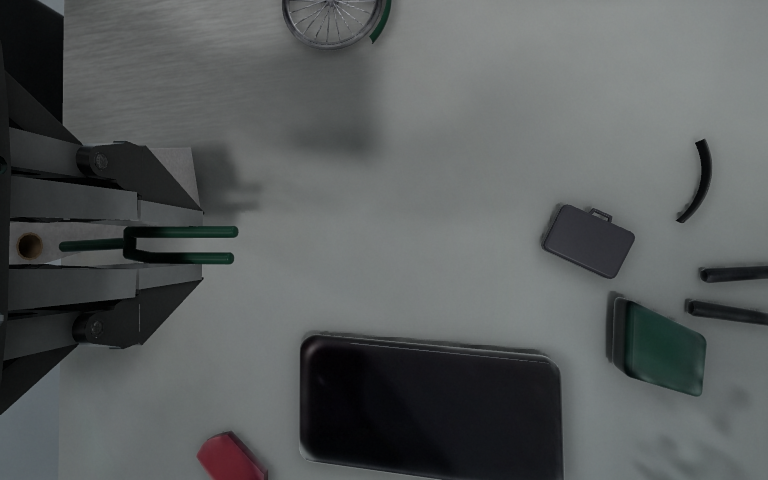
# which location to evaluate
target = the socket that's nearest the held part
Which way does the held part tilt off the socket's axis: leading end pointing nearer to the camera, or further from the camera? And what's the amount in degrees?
further, 1°
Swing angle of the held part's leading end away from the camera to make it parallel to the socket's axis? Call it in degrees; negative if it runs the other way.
-1
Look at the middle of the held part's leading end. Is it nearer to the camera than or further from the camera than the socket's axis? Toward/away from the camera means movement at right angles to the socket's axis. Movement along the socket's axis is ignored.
further
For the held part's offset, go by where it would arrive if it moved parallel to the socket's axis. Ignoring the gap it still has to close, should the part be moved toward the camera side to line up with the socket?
Yes
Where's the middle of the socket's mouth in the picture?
[30, 246]
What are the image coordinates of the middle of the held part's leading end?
[62, 246]
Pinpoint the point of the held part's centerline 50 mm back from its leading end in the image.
[175, 245]
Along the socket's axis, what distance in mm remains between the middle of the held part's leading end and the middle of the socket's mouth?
13.1 mm
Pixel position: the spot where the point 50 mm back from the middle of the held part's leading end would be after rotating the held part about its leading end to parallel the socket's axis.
[176, 245]
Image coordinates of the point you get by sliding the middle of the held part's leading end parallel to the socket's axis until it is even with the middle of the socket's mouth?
[34, 247]
